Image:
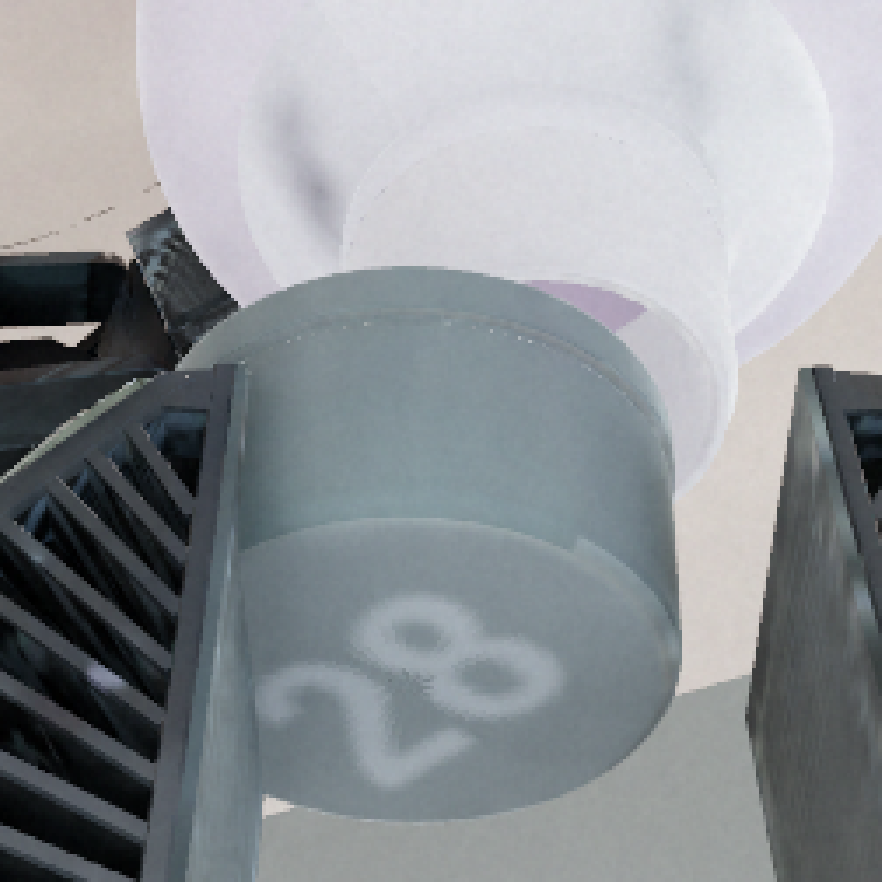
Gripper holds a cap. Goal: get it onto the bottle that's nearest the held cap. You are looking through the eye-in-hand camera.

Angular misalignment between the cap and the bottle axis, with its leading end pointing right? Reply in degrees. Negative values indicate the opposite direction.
-1
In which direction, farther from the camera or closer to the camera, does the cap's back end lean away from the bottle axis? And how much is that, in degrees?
5° farther
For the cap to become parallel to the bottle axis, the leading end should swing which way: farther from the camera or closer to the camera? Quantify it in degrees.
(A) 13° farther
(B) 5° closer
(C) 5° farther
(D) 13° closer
C
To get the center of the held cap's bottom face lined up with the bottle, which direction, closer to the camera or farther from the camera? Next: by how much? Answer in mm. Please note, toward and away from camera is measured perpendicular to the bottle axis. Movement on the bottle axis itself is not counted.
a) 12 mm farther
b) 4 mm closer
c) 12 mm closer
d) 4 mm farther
d
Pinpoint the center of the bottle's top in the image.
(538, 414)
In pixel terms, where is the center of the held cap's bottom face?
(412, 448)
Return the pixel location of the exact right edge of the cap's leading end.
(671, 447)
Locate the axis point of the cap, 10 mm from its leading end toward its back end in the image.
(410, 581)
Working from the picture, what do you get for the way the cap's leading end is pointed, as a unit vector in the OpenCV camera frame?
[0.03, -0.71, 0.71]
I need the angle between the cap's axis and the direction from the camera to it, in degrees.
48
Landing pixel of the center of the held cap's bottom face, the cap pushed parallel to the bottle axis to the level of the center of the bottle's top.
(415, 364)
